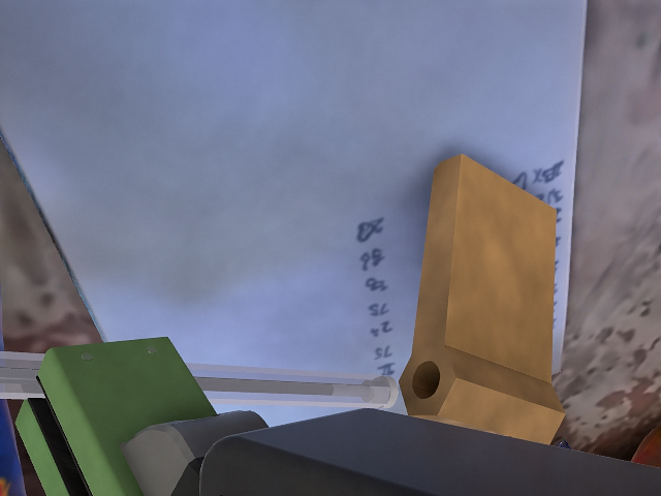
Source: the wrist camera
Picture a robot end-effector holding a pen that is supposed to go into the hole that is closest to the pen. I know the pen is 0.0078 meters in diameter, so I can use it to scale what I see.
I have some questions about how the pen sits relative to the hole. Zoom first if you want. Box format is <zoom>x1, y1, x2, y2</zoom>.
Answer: <zoom>290, 266, 520, 496</zoom>
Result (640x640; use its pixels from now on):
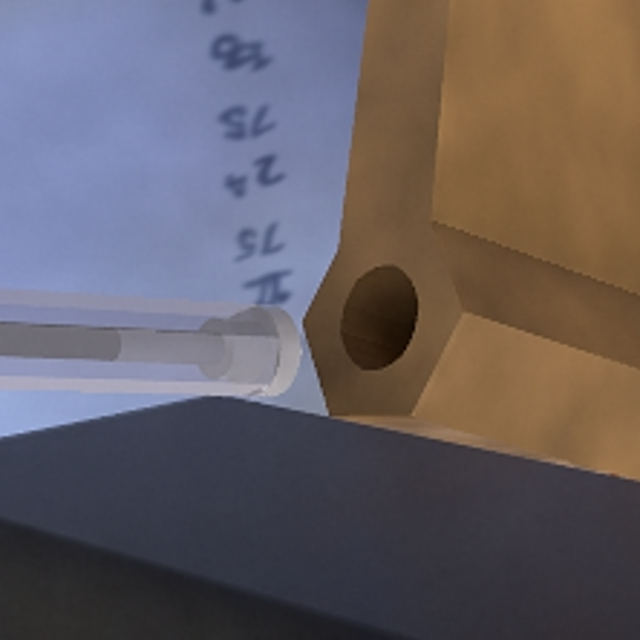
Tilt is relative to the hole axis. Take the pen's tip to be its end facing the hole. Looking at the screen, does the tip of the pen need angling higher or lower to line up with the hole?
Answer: Lower
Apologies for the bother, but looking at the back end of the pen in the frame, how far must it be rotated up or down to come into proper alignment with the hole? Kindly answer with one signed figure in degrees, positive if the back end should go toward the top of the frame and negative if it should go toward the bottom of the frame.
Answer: +10.0°
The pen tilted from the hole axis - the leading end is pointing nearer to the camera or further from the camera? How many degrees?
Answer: Further, 2.2°
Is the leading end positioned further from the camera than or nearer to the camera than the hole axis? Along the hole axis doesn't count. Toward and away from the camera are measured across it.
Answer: Further
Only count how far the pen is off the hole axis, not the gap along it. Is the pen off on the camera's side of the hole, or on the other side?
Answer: the other side
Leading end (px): [276, 351]
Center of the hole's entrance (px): [378, 317]
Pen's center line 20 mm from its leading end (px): [91, 343]
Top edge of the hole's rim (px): [393, 264]
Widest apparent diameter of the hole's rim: 110 px
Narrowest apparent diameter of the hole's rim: 74 px
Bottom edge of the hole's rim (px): [364, 370]
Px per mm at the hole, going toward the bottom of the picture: 11.4
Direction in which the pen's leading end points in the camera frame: [0.79, 0.16, 0.59]
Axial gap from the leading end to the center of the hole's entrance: 8.4 mm
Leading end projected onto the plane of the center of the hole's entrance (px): [345, 371]
